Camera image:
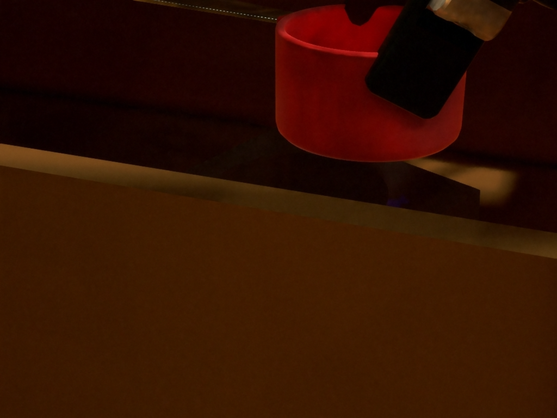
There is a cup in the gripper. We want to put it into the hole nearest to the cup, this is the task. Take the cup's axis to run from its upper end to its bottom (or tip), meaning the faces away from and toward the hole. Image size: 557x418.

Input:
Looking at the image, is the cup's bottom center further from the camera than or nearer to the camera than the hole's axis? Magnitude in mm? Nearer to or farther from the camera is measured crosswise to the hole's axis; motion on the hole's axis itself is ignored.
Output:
nearer, 10.3 mm

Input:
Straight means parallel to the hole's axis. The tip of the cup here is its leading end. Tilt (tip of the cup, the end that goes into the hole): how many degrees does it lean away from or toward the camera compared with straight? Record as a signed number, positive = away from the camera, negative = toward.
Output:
-5.8°

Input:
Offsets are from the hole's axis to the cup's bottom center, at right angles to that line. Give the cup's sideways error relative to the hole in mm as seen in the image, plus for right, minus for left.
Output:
+21.1 mm

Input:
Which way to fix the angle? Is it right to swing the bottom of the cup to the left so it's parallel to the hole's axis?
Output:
no

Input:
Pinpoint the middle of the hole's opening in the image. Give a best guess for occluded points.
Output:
(296, 193)

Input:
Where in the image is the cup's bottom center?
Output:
(367, 133)

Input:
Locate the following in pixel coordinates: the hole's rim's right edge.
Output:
(388, 192)

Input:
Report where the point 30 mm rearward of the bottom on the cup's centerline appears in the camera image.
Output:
(372, 31)

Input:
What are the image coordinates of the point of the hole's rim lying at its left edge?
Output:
(205, 195)

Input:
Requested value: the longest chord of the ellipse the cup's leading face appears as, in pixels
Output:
177 px

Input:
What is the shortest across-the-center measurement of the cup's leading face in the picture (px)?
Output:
59 px

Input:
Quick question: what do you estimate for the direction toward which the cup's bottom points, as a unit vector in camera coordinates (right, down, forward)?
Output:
[-0.01, 0.92, 0.39]

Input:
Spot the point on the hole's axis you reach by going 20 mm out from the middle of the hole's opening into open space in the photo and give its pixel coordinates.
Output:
(294, 133)

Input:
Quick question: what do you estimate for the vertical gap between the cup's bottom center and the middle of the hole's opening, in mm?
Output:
24.5 mm

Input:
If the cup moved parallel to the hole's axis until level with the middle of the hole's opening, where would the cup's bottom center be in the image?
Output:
(367, 208)

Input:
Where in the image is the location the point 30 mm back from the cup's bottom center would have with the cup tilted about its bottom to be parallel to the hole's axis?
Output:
(367, 34)
